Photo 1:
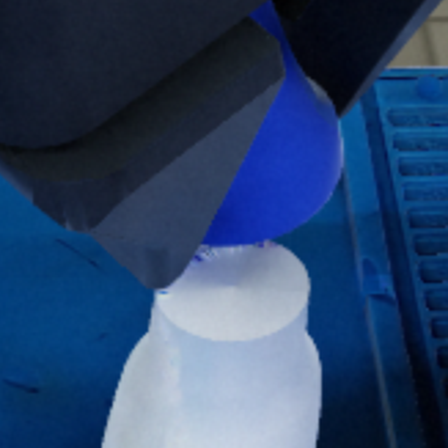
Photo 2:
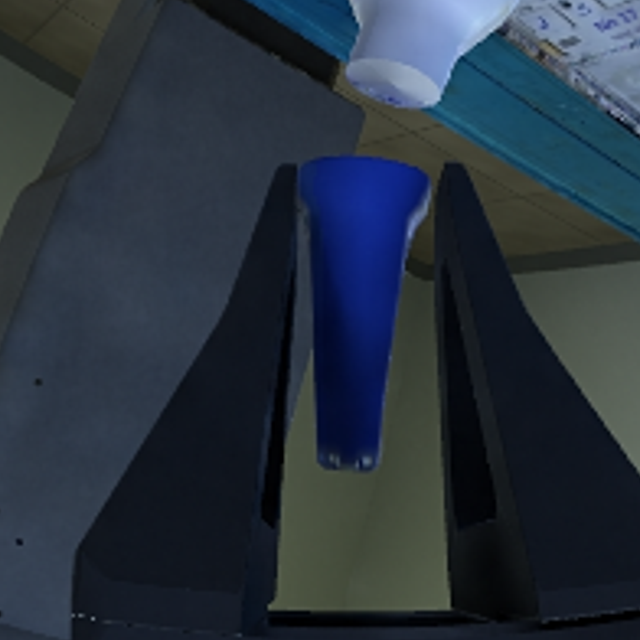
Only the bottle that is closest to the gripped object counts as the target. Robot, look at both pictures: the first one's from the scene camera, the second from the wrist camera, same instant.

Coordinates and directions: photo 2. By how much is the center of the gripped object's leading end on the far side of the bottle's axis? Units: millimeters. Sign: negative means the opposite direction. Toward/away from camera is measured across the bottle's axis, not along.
-0.3
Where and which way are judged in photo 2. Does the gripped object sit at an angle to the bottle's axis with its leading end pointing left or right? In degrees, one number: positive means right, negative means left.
-11
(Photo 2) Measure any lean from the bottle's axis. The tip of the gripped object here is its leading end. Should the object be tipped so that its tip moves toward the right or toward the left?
Its tip should move toward the right.
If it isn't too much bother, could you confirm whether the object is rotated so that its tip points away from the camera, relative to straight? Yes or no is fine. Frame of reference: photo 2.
No
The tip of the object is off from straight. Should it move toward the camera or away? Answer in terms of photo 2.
away
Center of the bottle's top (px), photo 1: [233, 287]
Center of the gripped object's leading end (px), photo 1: [242, 171]
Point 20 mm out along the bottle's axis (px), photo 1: [238, 161]
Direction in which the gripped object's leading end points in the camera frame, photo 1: [0.00, 0.66, 0.75]
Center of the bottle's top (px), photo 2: [393, 84]
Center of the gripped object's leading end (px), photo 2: [364, 176]
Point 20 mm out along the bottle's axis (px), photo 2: [364, 185]
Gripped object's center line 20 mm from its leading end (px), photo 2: [356, 292]
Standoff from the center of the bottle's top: 18.5 mm
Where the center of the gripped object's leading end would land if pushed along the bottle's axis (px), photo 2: [391, 83]
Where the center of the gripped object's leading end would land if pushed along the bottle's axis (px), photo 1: [238, 287]
